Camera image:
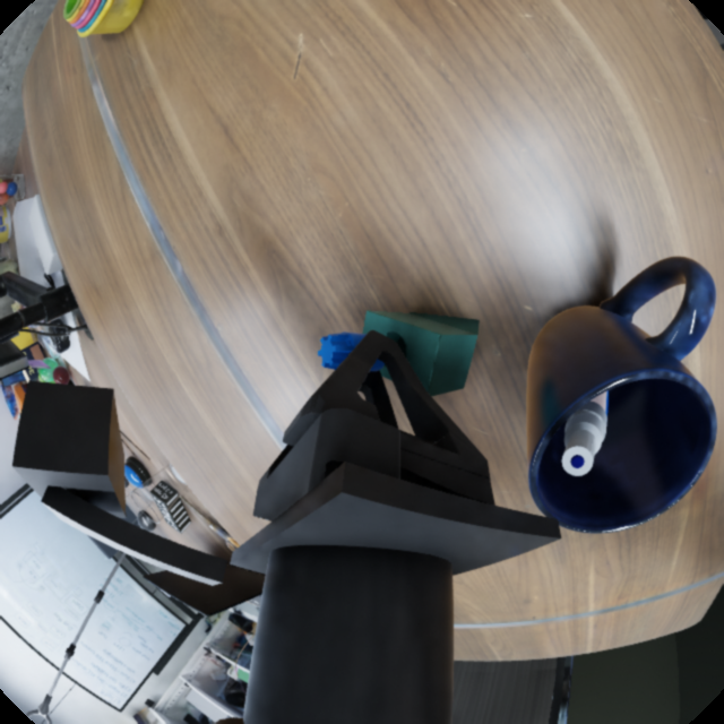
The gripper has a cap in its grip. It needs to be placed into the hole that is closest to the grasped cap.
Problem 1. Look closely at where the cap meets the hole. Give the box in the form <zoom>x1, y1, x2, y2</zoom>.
<zoom>300, 310, 420, 430</zoom>
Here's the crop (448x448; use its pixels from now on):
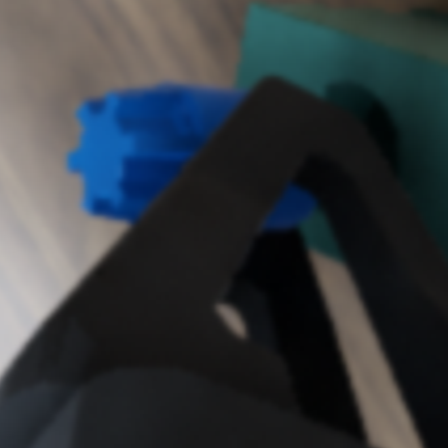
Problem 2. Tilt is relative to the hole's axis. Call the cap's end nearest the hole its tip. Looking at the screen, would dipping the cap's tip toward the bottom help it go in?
No
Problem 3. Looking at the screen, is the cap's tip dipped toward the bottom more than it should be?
Yes
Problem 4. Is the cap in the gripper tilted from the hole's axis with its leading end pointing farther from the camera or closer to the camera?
closer
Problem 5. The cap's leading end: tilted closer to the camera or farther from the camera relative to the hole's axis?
closer
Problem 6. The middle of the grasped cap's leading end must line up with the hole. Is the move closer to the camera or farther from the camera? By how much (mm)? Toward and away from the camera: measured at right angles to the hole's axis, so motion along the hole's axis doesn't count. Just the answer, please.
farther, 0.3 mm
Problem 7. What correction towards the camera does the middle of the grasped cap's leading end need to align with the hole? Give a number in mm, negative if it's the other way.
-0.3
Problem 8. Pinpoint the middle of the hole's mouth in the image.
(343,151)
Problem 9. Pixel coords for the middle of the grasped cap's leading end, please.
(284,161)
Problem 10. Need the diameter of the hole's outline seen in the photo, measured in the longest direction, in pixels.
140 px
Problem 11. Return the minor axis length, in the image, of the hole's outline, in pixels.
104 px
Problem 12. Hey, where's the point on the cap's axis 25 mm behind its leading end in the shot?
(125,154)
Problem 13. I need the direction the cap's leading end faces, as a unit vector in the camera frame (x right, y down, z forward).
[0.79, 0.02, 0.61]
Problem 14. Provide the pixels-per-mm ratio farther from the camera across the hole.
5.4
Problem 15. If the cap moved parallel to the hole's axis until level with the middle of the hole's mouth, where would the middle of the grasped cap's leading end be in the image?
(345,157)
